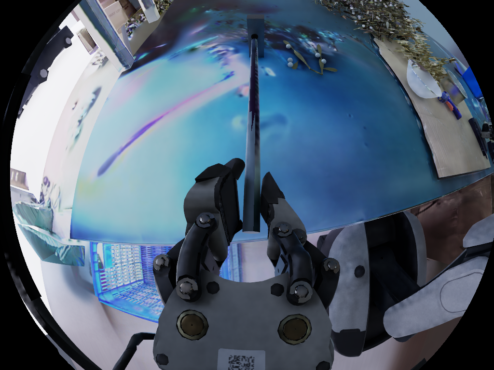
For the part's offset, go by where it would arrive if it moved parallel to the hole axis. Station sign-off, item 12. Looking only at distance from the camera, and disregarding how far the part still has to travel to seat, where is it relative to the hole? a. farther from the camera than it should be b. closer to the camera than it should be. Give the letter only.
a

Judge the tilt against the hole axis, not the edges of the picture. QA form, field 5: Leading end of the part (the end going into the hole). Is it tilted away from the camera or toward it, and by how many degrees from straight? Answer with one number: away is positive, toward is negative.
10°

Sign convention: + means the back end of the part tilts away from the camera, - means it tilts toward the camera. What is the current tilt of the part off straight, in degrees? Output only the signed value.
-10
